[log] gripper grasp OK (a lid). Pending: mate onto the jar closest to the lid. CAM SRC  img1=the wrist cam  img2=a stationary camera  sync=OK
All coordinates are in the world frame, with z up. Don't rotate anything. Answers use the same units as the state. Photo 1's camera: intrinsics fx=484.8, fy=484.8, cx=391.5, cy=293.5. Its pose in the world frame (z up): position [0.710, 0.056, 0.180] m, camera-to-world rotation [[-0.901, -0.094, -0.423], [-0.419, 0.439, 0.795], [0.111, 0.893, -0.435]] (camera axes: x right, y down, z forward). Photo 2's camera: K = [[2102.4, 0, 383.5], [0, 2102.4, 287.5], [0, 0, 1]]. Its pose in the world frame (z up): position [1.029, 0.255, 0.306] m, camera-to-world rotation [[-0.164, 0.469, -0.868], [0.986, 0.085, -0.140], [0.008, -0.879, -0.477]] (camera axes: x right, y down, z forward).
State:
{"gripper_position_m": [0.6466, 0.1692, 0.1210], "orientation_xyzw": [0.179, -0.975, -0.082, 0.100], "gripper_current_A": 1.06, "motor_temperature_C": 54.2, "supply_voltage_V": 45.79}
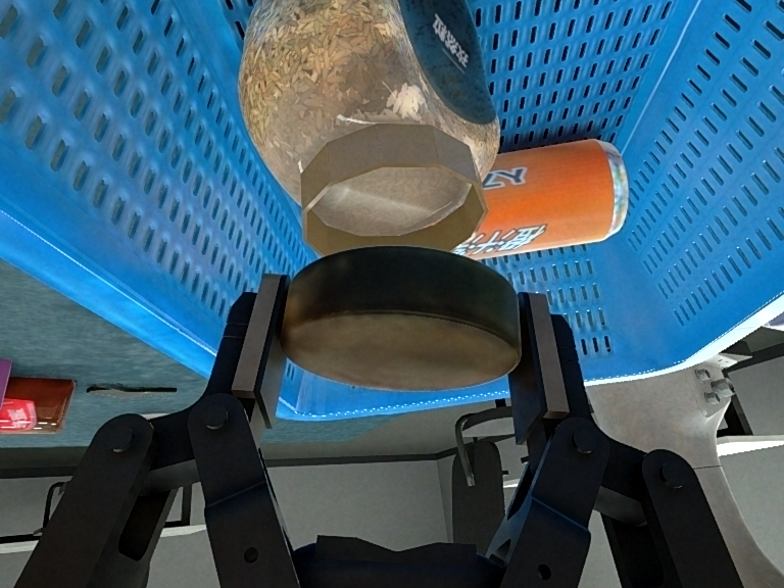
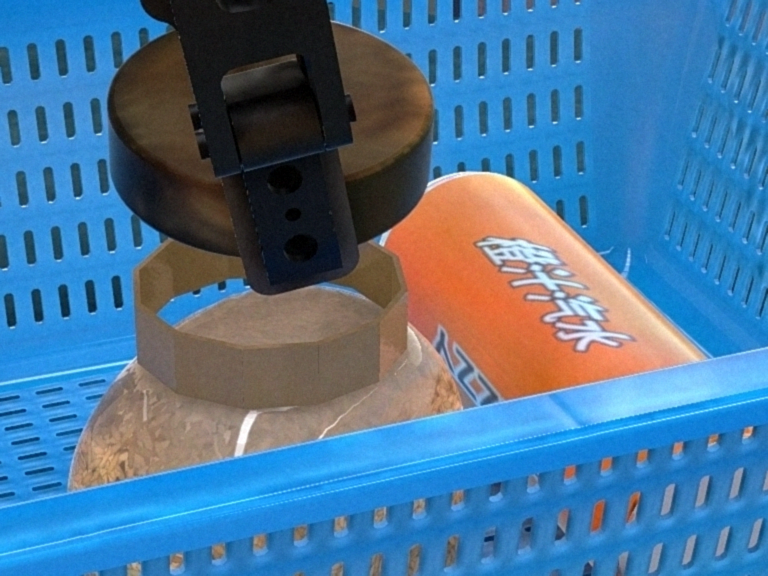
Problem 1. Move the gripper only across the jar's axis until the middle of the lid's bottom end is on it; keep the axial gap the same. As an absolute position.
[0.6463, 0.1683, 0.1210]
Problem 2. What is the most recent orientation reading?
[0.179, -0.975, -0.082, 0.100]
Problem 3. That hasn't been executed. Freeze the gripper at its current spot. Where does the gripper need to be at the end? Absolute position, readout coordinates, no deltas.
[0.6466, 0.1692, 0.1210]
